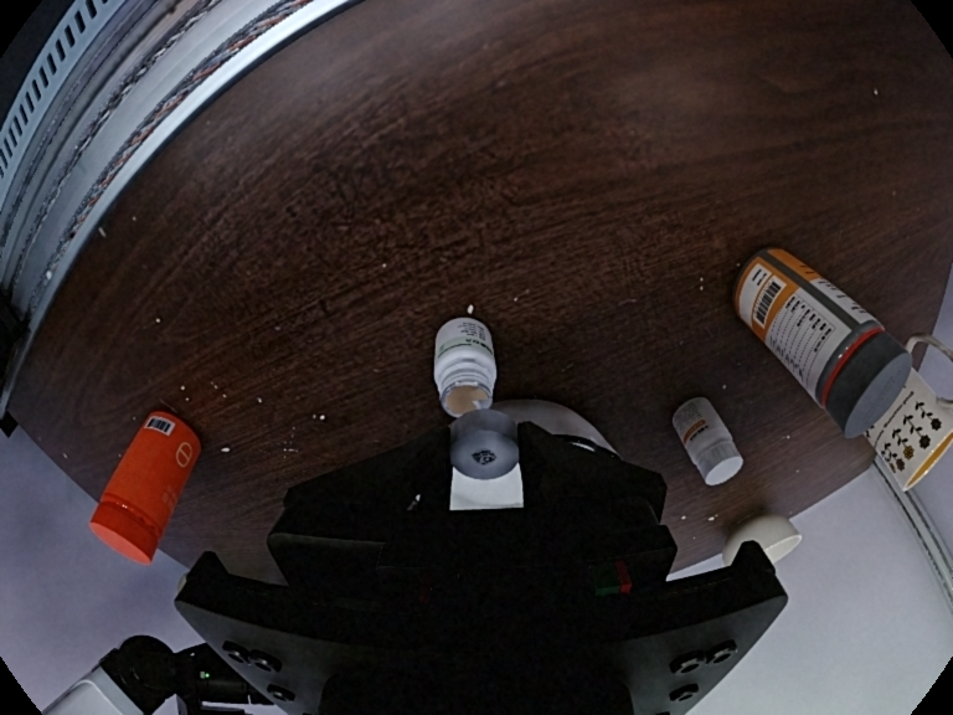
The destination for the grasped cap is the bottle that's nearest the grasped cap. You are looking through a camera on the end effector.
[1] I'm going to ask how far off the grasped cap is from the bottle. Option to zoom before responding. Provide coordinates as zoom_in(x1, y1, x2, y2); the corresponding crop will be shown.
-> zoom_in(370, 320, 560, 510)
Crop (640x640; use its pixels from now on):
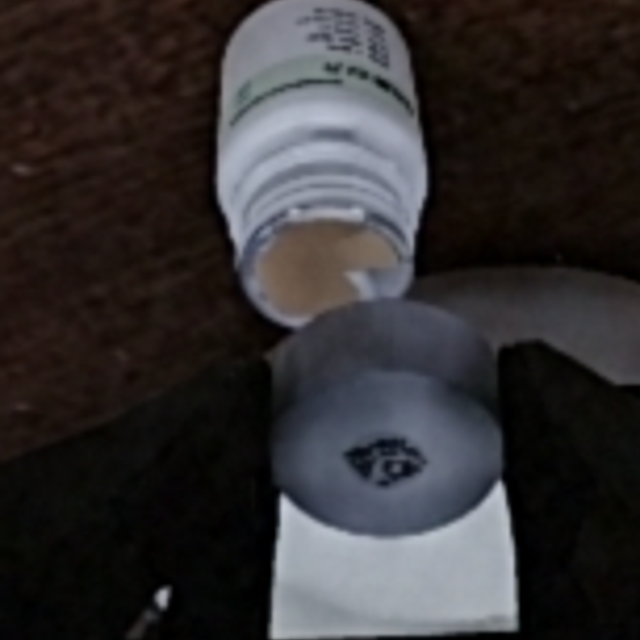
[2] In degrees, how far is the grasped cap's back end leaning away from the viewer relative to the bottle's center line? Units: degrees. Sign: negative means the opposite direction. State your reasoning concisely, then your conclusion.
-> Leading end at [386, 387]
10 mm back along its center line: [386, 449]
If it were straight, that would be at [393, 456]
The difference has a component of 7.0 px toward the viewer
At about 5.89 px/mm, that's 7.0 / 5.89 = 1.2 mm
Its back end leans asin(1.2 / 10) = 7° that way, so its leading end points away from the viewer
So: -7
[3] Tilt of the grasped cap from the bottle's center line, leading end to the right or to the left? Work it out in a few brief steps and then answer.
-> Leading end at [386, 387]
10 mm back along its center line: [386, 449]
If it were straight, that would be at [393, 456]
The difference has a component of 6.7 px to the left
At about 9.46 px/mm, that's 6.7 / 9.46 = 0.7 mm
Its back end leans asin(0.7 / 10) = 4° that way, so its leading end points to the right
So: right
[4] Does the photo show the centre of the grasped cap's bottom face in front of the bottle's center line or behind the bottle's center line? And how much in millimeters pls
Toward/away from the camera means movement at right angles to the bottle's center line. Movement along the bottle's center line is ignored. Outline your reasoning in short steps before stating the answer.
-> Leading end at [386, 387], bottle at [326, 273]
Gap along the axis ≈ 25.2 mm
Pushed straight on, it lands at [372, 238]
Its miss has a component of 31.2 px toward the viewer
Scale that way ≈ 5.82 px/mm
Offset = 31.2 / 5.82 = 5.4 mm
So: 5.4 mm in front
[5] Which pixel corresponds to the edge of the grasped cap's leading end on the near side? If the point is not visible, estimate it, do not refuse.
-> [382, 296]
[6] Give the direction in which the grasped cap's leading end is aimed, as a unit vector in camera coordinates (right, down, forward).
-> [0.02, -0.50, 0.87]
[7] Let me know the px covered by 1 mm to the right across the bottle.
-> 7.8
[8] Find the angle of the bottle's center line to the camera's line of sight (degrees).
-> 43
